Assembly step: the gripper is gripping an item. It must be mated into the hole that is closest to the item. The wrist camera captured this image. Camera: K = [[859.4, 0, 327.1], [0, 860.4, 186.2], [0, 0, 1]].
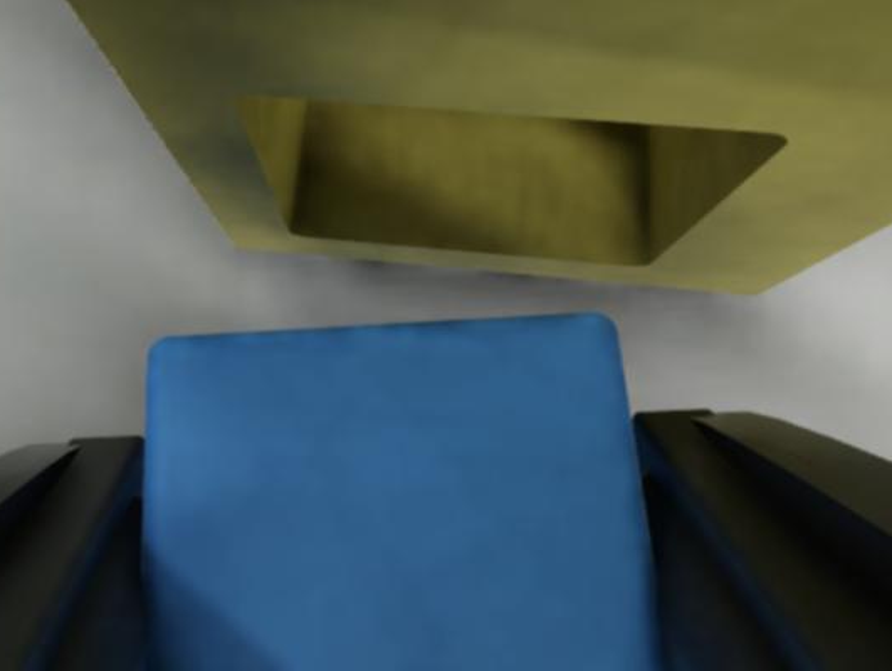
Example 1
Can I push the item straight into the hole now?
No. Swing the item's tail end 9 degrees left, pivoting on its leading end. Move the item 8.3 mm right and 4.1 mm toward the camera. Then guide it straight in.
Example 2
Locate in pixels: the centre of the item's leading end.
[381, 353]
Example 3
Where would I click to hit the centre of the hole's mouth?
[479, 198]
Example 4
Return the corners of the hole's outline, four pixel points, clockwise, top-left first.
[229, 93], [797, 134], [646, 267], [290, 235]
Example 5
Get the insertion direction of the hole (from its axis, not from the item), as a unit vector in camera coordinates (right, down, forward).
[0.11, -0.94, 0.32]
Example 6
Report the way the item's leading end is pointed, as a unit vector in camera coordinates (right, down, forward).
[-0.04, -0.94, 0.33]
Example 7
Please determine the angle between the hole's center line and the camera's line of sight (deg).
71
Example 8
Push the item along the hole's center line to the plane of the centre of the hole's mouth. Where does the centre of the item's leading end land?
[395, 204]
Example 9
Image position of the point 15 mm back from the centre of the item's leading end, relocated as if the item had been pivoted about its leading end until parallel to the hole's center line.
[366, 517]
